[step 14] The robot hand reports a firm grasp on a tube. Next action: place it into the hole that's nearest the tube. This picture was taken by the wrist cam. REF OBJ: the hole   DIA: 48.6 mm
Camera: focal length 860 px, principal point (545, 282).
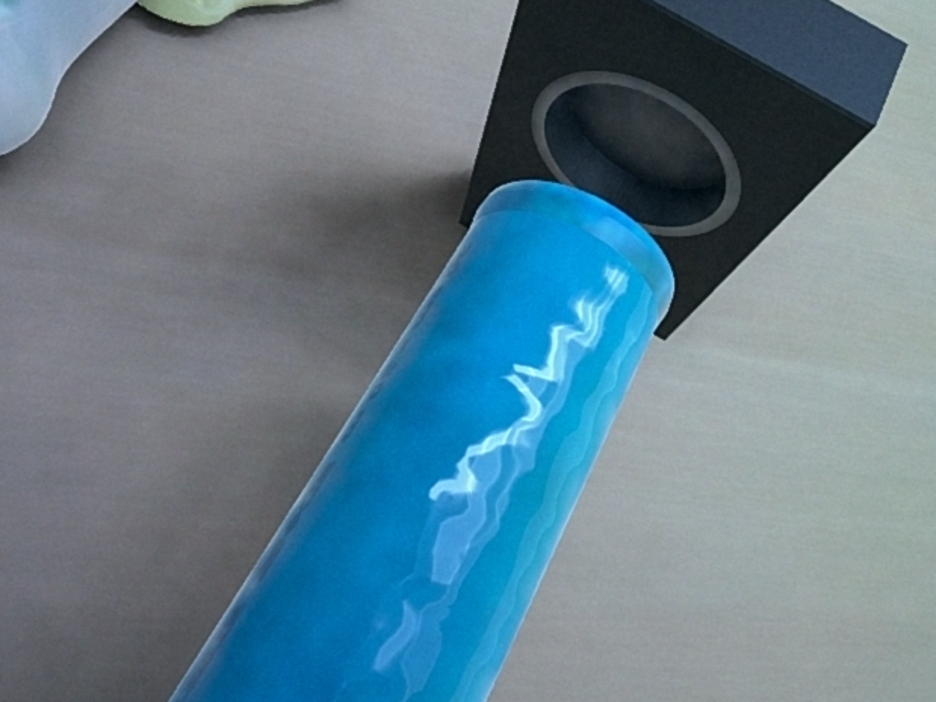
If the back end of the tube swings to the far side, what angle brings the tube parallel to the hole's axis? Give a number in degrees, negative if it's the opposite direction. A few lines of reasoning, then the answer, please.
Leading end at (577, 251)
50 mm back along its center line: (472, 444)
If it were straight, that would be at (466, 444)
The difference has a component of 3.0 px to the near side
At about 1.43 px/mm, that's 3.0 / 1.43 = 2.1 mm
Its back end leans asin(2.1 / 50) = 2° that way, so its leading end points to the far side
Final answer: 2
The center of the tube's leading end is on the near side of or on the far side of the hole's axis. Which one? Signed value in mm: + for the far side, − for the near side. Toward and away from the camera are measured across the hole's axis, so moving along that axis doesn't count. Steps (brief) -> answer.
Leading end at (577, 251), hole at (632, 160)
Gap along the axis ≈ 34.6 mm
Pushed straight in, it lands at (639, 143)
Its miss has a component of 18.8 px to the near side
Scale that way ≈ 2.56 px/mm
Offset = 18.8 / 2.56 = 7.3 mm
Final answer: -7.3
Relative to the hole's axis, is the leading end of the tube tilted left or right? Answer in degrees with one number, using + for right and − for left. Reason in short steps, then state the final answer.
Leading end at (577, 251)
50 mm back along its center line: (472, 444)
If it were straight, that would be at (466, 444)
The difference has a component of 5.1 px right
At about 5.17 px/mm, that's 5.1 / 5.17 = 1.0 mm
Its back end leans asin(1.0 / 50) = 1° that way, so its leading end points left
Final answer: -1
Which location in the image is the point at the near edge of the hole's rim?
(665, 102)
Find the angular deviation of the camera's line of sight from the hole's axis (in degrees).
53 degrees
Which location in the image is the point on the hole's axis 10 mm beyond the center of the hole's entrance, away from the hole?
(615, 189)
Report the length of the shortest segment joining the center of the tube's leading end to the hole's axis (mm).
7.4 mm
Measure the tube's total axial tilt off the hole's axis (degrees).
3 degrees
